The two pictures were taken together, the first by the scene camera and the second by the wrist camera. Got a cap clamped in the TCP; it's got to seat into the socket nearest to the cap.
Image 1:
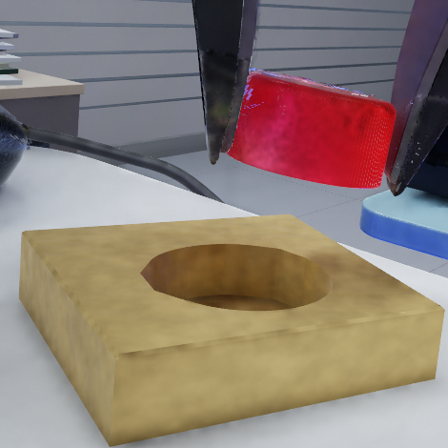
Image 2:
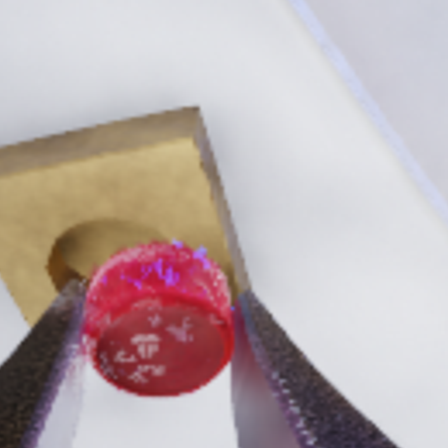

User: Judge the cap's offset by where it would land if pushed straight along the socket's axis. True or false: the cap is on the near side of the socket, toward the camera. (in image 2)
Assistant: True
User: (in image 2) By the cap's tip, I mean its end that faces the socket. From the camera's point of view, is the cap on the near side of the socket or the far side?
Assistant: The near side.
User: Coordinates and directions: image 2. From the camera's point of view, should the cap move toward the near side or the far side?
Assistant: Toward the far side.
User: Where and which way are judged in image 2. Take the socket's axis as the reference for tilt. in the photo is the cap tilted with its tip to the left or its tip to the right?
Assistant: left
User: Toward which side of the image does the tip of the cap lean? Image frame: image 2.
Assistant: Left
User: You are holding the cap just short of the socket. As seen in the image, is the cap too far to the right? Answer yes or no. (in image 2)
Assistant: Yes
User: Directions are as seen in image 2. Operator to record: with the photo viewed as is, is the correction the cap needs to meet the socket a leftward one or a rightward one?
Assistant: Leftward
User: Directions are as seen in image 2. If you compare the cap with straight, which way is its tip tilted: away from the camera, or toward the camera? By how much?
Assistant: Away from the camera, 4.8 degrees
